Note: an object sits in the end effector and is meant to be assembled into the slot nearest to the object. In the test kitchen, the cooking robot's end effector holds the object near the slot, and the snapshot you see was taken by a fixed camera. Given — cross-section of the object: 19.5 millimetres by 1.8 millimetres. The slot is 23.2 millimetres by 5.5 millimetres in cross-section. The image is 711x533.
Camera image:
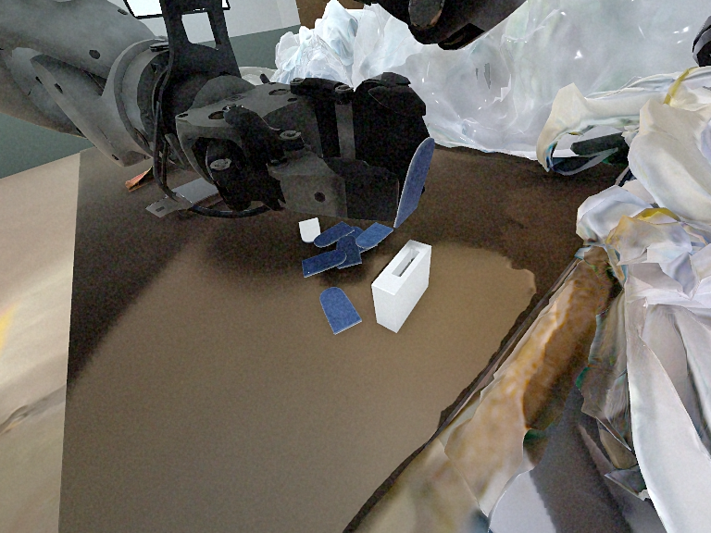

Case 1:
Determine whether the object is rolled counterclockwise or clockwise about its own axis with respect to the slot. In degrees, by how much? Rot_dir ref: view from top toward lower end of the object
1° clockwise

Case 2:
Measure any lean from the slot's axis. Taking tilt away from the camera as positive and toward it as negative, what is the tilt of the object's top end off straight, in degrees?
-8°

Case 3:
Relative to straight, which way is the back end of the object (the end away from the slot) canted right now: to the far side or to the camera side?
Camera side

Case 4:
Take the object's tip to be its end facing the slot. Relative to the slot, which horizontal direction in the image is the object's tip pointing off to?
Left

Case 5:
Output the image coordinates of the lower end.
[405, 217]

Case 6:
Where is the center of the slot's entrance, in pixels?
[406, 262]

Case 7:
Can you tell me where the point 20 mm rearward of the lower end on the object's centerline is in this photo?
[415, 180]

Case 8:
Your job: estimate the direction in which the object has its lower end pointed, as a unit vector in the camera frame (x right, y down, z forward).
[-0.05, 0.59, 0.80]

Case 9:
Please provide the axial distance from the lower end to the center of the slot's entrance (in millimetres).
30

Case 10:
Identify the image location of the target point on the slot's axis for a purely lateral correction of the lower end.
[406, 216]

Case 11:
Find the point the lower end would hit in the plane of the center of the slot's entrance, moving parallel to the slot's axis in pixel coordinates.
[405, 262]
